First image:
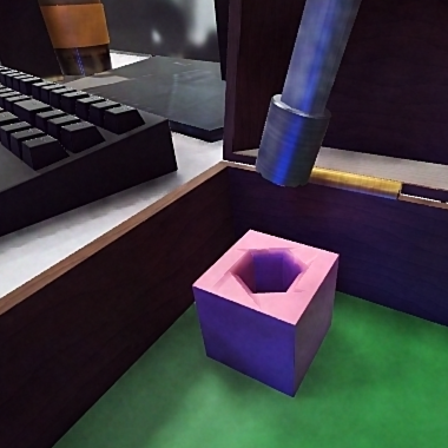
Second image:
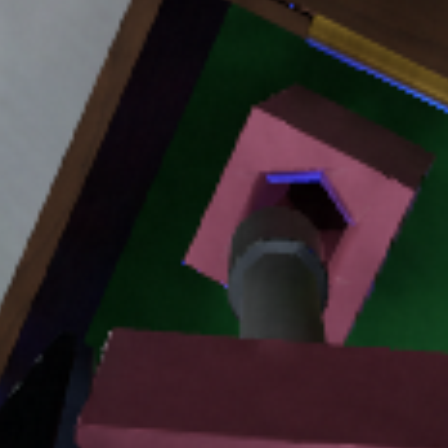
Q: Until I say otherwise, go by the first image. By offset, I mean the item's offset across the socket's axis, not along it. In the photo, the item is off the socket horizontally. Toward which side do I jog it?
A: The left side

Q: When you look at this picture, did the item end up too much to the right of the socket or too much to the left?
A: right

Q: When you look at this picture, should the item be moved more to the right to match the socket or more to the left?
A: left

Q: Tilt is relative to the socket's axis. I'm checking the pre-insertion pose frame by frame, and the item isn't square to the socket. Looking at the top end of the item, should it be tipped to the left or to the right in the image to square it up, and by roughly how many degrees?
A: To the left, about 16°

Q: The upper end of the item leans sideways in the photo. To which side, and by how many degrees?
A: Right, 16°

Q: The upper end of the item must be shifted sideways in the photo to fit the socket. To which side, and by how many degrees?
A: Left, 16°

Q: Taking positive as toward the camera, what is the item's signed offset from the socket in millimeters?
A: -3 mm
